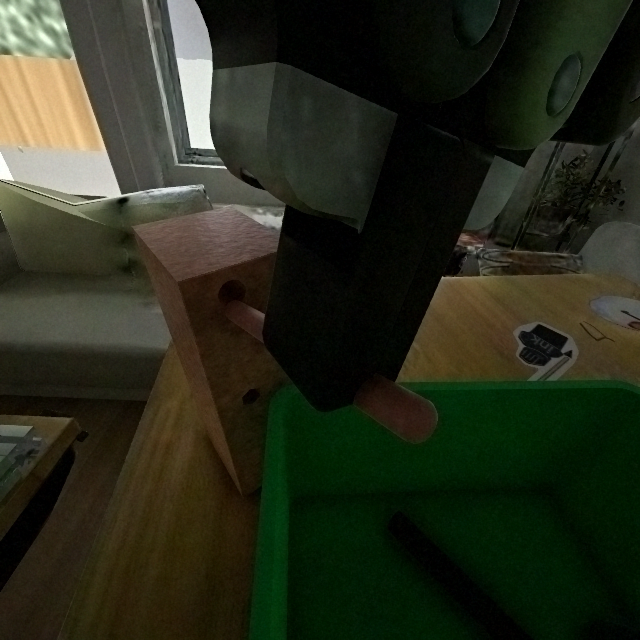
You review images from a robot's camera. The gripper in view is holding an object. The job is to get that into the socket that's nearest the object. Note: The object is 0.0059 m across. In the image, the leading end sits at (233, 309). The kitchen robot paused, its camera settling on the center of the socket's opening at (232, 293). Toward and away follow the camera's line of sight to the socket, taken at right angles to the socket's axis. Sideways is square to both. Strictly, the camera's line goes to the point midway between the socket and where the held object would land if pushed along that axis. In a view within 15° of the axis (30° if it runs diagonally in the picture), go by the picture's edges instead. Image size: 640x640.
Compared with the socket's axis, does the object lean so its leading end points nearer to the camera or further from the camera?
Further
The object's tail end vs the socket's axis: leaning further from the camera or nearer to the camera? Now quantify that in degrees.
15° nearer
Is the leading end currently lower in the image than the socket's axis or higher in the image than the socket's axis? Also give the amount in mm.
3 mm lower
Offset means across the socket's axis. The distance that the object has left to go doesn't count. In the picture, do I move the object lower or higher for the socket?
Move it higher in the picture.
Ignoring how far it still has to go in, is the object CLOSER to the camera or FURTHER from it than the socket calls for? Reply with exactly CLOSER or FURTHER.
FURTHER
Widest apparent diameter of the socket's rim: 30 px
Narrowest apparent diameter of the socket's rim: 24 px
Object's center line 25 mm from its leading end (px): (274, 334)
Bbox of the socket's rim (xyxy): [218, 279, 246, 306]
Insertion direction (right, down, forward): [-0.62, -0.49, 0.62]
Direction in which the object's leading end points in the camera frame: [-0.58, -0.25, 0.77]
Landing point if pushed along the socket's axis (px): (231, 307)
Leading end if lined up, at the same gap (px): (234, 295)
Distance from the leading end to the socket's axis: 4 mm
